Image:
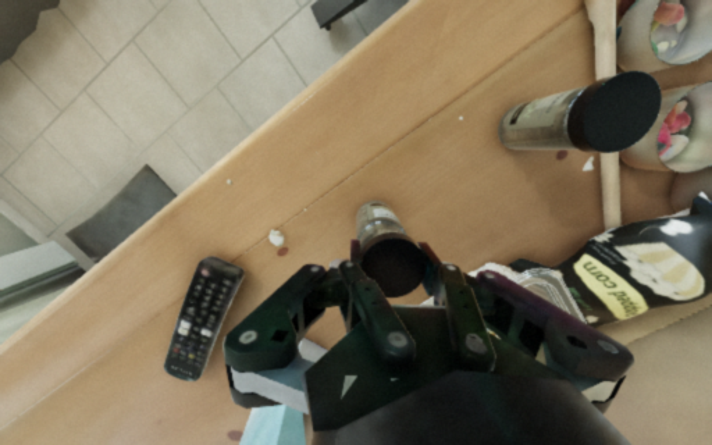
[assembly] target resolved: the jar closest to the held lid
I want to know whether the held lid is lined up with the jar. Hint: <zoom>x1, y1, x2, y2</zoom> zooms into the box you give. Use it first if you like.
<zoom>330, 220, 470, 360</zoom>
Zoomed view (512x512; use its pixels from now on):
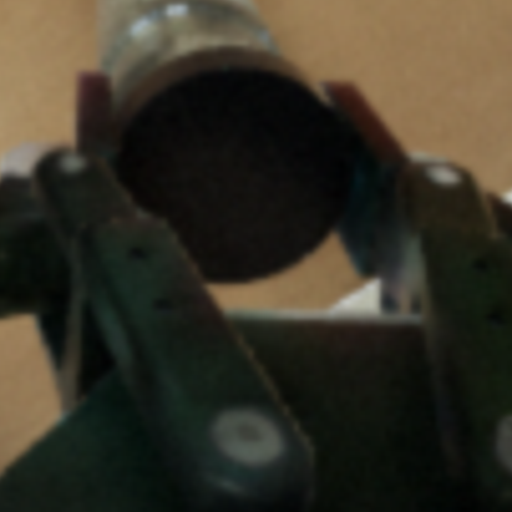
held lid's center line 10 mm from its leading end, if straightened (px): (231, 180)
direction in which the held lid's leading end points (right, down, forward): [-0.01, -0.31, 0.95]
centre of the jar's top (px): (200, 123)

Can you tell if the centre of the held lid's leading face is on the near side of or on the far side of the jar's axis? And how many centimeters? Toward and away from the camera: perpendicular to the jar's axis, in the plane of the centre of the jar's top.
far side, 0.58 cm

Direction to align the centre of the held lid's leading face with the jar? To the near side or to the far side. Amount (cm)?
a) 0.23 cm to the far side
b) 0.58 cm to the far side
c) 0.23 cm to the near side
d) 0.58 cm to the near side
d
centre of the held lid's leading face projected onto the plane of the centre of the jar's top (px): (220, 145)

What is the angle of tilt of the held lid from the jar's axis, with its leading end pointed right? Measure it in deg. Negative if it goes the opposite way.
0
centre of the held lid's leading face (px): (222, 153)
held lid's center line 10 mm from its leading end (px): (231, 180)
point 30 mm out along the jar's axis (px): (224, 206)
